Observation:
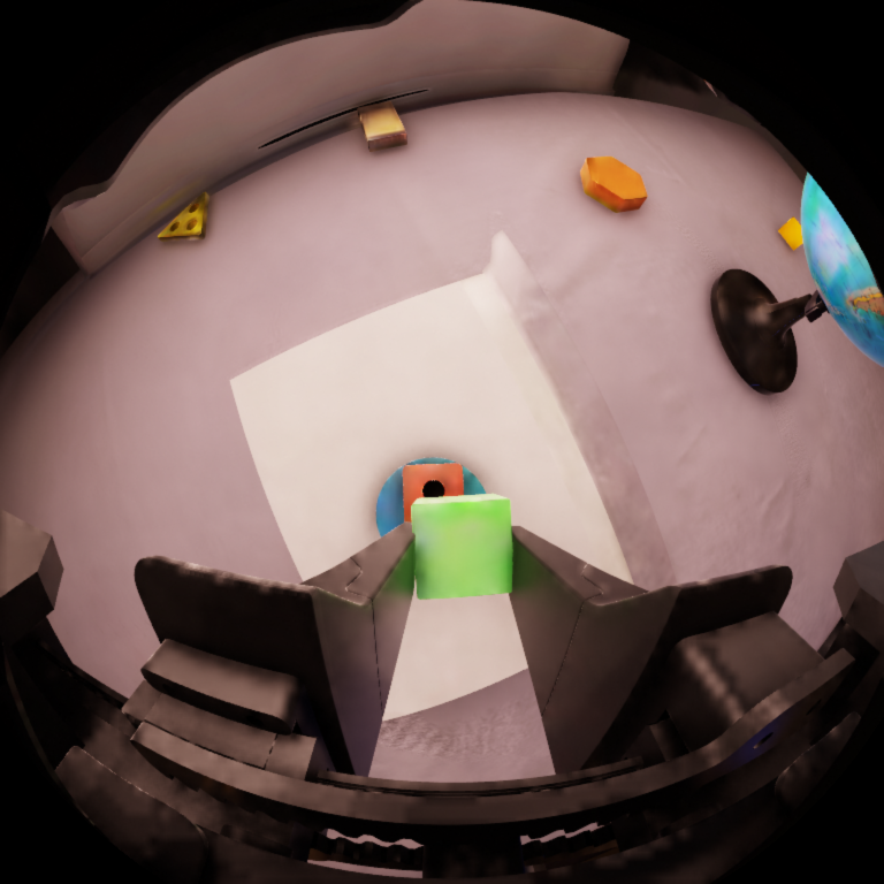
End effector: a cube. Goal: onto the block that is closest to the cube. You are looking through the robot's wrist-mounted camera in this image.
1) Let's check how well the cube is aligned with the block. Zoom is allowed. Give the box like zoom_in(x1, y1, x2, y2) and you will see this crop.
zoom_in(370, 410, 590, 630)
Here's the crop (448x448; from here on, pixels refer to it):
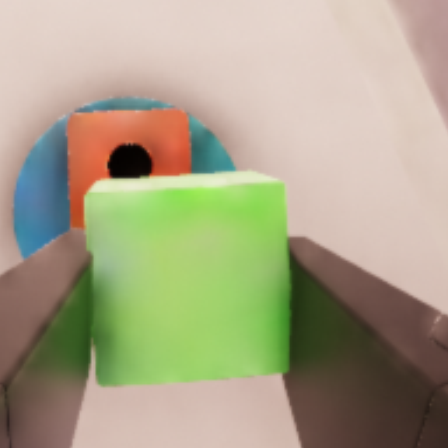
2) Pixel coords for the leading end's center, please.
(179, 254)
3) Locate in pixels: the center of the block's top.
(131, 214)
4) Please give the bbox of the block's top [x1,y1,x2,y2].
[65, 107, 197, 318]
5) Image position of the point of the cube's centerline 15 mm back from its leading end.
(185, 271)
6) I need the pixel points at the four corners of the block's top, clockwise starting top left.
(65, 112), (189, 107), (197, 313), (74, 318)
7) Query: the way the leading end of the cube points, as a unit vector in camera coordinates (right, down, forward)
[-0.01, 0.09, 1.00]
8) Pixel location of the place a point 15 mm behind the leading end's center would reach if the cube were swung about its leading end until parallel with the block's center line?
(186, 268)
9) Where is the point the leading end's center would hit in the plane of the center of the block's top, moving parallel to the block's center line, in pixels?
(170, 235)
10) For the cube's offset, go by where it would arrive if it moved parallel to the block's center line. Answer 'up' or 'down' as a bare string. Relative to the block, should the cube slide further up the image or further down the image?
up
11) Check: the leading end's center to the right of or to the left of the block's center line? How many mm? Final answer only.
8.1 mm right
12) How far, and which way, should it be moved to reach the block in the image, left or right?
8.1 mm left
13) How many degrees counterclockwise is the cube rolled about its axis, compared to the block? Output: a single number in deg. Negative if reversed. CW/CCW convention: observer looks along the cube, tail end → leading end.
1
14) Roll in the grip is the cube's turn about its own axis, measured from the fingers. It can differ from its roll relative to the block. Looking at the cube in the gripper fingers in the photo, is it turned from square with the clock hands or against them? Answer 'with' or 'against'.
against
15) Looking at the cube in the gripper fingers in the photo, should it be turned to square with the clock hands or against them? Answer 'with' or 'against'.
with
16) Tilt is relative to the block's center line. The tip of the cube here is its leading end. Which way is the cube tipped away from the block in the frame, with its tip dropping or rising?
rising
